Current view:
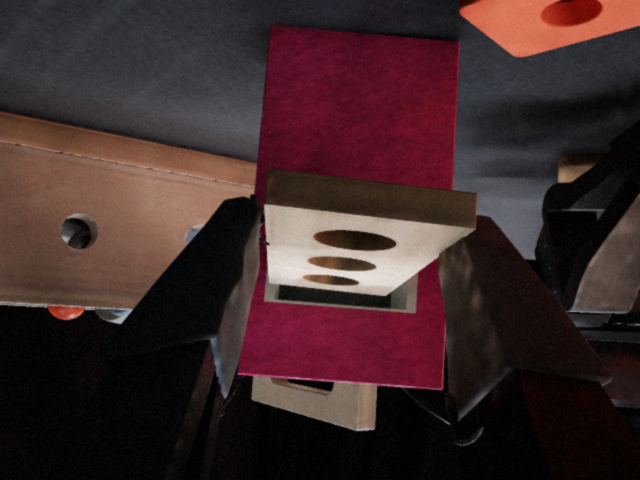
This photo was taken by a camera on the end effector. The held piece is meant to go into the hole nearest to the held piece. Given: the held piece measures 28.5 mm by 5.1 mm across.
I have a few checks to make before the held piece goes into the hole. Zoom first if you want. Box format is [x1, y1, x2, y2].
[180, 130, 460, 410]
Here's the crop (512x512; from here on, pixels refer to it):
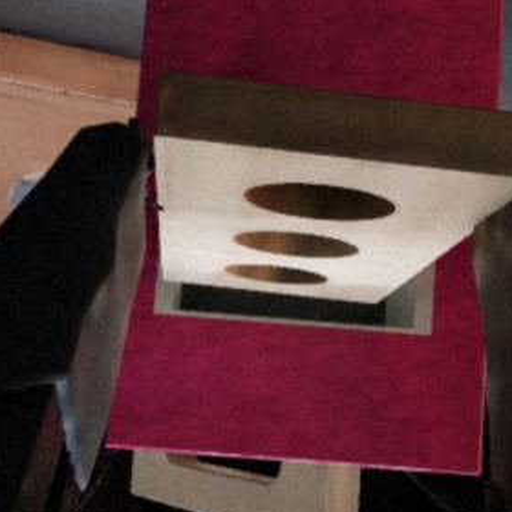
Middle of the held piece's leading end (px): (271, 273)
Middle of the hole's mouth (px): (295, 285)
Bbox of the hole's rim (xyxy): [172, 242, 417, 328]
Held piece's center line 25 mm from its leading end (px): (290, 238)
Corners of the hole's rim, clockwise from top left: (178, 242), (417, 261), (413, 328), (172, 309)
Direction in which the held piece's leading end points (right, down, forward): [-0.07, 0.22, 0.97]
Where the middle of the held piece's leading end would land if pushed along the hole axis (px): (270, 274)
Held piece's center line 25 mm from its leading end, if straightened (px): (282, 256)

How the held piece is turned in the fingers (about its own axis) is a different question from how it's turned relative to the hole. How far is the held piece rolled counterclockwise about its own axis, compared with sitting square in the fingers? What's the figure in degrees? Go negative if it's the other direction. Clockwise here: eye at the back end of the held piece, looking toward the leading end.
-2

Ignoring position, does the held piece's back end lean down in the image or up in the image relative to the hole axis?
Up

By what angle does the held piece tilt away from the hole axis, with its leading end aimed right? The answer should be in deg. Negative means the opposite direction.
-2

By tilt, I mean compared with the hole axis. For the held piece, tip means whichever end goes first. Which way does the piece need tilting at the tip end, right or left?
Right

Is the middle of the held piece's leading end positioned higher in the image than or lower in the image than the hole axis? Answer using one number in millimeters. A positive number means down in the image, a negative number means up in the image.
-1

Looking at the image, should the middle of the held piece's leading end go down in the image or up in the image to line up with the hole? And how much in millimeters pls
1 mm down

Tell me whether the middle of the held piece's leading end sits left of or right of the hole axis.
Left

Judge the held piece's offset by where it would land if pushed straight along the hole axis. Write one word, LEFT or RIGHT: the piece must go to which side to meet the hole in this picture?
RIGHT

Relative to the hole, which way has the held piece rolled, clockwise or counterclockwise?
Clockwise
